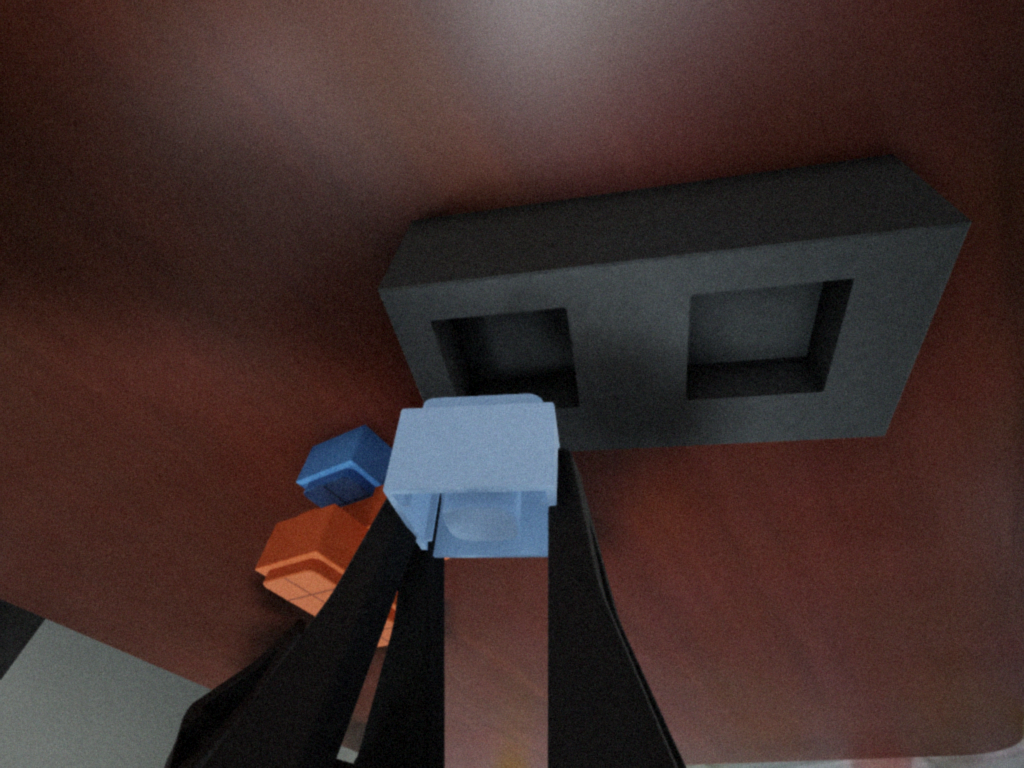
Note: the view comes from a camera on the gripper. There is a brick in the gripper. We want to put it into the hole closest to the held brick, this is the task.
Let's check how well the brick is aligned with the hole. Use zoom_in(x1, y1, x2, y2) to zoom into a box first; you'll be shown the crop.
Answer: zoom_in(310, 250, 730, 670)
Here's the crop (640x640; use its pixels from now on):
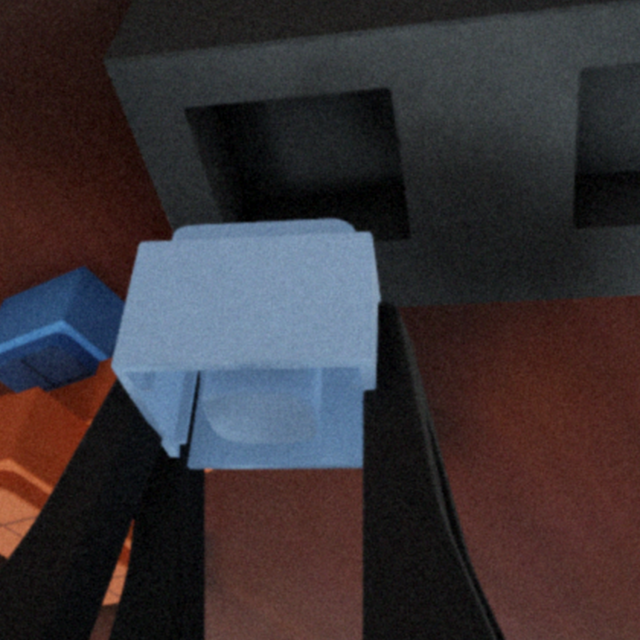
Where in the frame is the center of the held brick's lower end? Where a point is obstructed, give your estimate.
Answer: [275, 274]
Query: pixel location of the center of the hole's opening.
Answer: [303, 177]
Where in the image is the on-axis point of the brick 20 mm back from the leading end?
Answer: [264, 394]
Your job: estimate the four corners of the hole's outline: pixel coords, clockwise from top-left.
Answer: [183, 107], [390, 87], [411, 239], [232, 251]
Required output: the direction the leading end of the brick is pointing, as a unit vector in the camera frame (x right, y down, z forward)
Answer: [0.05, -0.77, 0.64]
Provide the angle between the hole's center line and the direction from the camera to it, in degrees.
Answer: 41°
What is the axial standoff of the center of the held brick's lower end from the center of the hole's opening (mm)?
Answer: 23.9 mm
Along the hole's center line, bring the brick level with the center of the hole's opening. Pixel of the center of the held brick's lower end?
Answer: [292, 172]
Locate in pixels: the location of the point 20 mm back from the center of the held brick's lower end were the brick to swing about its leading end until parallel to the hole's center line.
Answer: [257, 384]
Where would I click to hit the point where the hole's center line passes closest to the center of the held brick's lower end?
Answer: [288, 279]
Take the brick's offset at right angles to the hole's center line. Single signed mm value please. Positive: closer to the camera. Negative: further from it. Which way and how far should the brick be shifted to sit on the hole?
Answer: -0.8
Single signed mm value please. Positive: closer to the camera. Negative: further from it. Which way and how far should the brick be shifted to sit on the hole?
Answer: -0.8
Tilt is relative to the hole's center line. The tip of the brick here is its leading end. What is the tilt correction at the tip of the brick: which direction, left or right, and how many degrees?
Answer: Right, 3°
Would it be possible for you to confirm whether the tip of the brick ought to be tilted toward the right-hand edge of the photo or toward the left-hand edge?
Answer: It ought to be tilted toward the right-hand edge.
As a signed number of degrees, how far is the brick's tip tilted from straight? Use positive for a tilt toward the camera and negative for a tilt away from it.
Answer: +7°
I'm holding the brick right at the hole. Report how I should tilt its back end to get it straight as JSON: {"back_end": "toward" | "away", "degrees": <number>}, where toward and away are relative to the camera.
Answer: {"back_end": "toward", "degrees": 7}
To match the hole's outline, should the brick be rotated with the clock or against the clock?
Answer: against
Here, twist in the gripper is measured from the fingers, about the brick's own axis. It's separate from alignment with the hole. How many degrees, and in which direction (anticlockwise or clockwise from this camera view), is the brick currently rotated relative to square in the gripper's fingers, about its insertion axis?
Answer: 7°, clockwise
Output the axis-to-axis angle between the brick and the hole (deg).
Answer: 8°
